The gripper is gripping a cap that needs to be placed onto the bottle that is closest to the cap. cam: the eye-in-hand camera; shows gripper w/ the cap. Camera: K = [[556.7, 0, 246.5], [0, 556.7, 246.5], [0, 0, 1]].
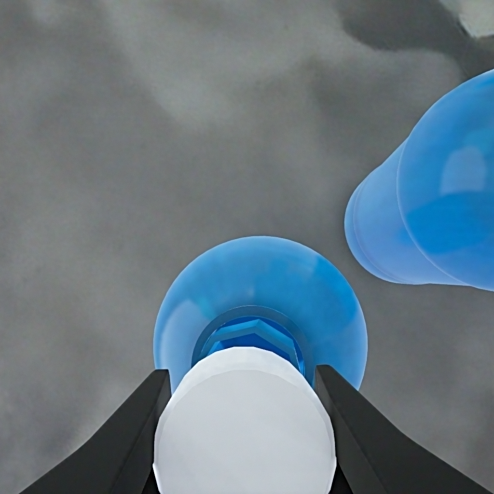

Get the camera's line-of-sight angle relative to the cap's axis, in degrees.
13.3°
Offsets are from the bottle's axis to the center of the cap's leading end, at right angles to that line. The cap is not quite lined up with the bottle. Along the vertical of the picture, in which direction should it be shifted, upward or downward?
Upward
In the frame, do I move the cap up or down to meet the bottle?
up
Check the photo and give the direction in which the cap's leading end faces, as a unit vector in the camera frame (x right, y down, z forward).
[-0.01, 0.07, 1.00]
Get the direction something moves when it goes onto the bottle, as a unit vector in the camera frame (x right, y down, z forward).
[0.06, 0.06, 1.00]
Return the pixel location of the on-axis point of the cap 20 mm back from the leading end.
(244,450)
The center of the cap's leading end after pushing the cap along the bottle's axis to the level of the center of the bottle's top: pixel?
(244,417)
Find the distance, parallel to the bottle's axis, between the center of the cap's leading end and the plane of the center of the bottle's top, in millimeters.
Can't tell exactly when looking along the axis: about 0 to 13 mm. A side view would help.
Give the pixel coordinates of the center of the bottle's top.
(245,385)
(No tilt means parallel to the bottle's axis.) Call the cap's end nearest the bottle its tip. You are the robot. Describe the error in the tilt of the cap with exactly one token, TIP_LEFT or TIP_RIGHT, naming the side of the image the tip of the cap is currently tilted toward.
TIP_LEFT
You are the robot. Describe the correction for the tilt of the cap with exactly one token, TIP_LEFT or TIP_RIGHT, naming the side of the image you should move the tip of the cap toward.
TIP_RIGHT
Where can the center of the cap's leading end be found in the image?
(243,421)
